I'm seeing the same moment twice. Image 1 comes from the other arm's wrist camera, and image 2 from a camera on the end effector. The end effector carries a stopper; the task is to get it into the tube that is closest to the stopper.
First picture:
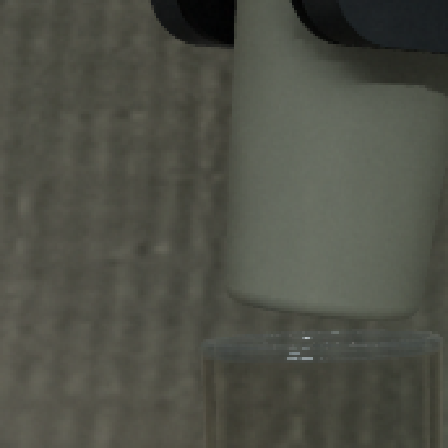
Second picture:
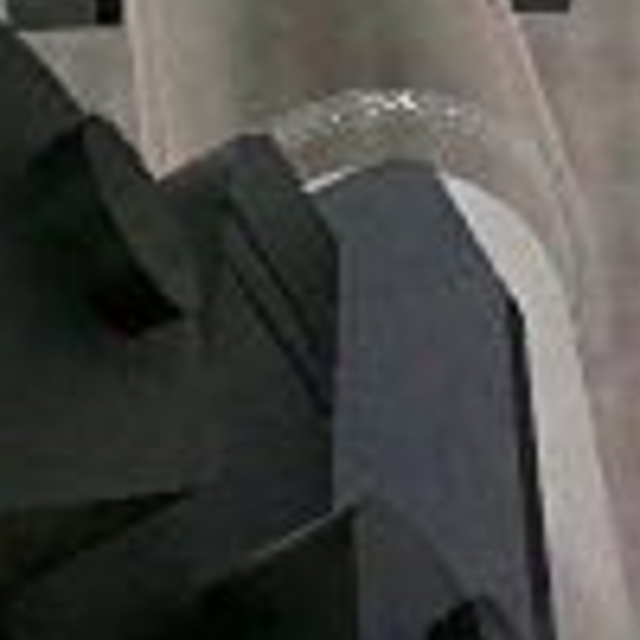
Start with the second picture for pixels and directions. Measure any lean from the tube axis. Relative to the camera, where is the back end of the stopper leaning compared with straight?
Toward the camera
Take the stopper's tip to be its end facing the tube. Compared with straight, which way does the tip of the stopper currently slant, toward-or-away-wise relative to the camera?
Away from the camera
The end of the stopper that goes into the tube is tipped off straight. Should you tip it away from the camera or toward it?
toward
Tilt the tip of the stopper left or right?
Left
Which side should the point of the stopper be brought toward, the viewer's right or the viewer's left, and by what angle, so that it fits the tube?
The viewer's left, 7°
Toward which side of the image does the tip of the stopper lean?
Right
